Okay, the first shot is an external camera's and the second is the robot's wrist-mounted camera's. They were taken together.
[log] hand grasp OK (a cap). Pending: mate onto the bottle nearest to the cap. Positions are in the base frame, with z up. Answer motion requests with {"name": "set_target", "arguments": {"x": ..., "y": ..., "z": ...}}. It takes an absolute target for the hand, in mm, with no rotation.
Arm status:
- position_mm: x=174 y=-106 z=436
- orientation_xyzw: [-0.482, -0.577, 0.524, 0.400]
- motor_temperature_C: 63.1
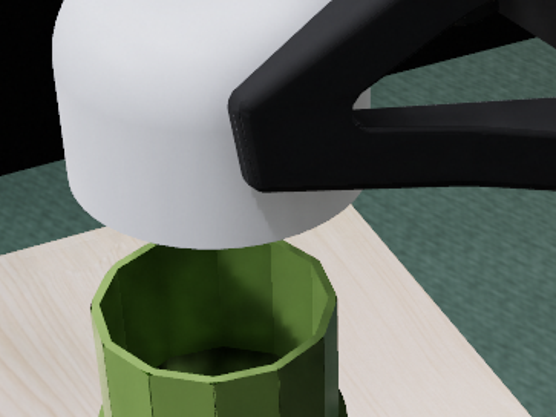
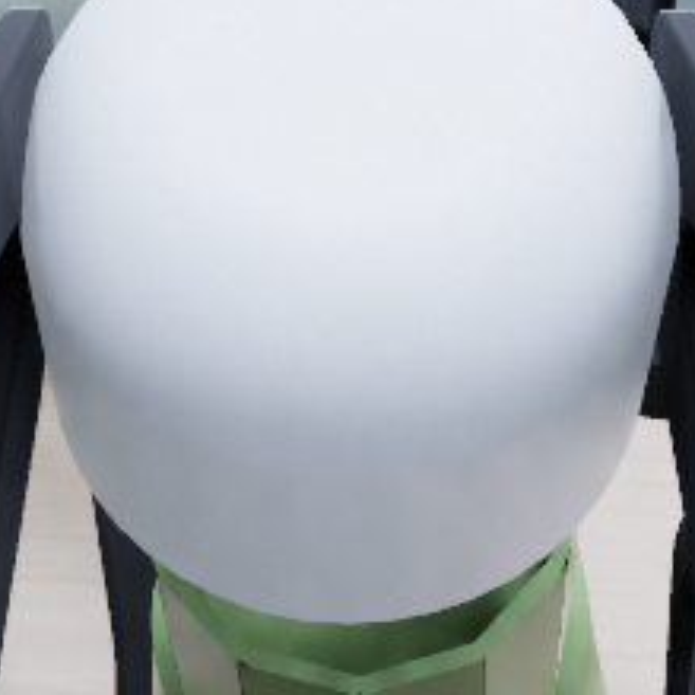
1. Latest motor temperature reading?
63.1 C
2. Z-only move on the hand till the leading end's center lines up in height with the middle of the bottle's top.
{"name": "set_target", "arguments": {"x": 174, "y": -106, "z": 412}}
